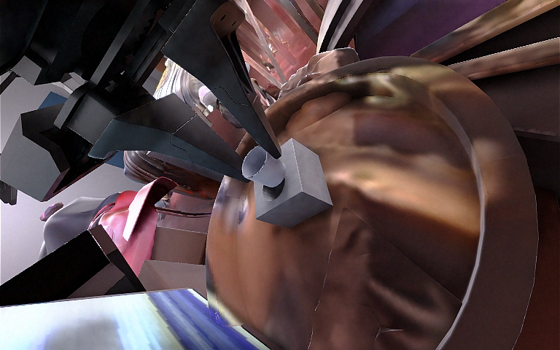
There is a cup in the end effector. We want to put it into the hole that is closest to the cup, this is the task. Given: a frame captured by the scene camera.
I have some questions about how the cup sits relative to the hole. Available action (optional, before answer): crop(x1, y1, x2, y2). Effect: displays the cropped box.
crop(230, 140, 330, 240)
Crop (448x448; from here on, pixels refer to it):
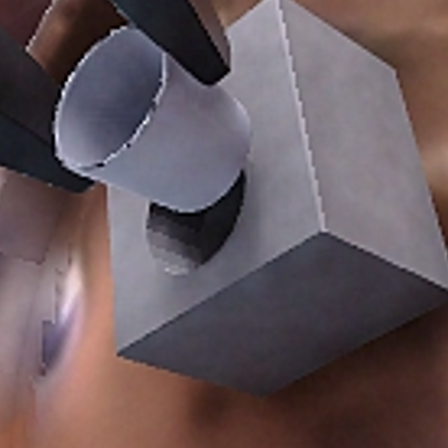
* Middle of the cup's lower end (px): (204, 155)
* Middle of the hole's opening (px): (193, 203)
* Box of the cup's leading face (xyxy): [159, 98, 253, 214]
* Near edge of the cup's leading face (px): (243, 171)
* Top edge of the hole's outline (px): (223, 137)
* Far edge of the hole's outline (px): (156, 184)
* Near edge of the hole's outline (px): (235, 224)
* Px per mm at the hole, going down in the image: 6.6
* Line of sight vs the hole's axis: 52°
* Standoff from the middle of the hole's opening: 5 mm
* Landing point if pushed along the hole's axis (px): (230, 167)
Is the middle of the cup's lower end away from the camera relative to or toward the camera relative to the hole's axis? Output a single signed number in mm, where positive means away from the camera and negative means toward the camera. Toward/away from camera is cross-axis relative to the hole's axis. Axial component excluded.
-4
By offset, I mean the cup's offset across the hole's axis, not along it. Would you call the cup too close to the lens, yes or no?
Yes
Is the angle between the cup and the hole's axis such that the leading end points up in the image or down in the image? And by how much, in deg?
Down, 4°
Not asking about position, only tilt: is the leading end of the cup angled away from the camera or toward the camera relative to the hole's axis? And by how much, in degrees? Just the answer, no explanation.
Away, 3°
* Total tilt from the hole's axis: 5°
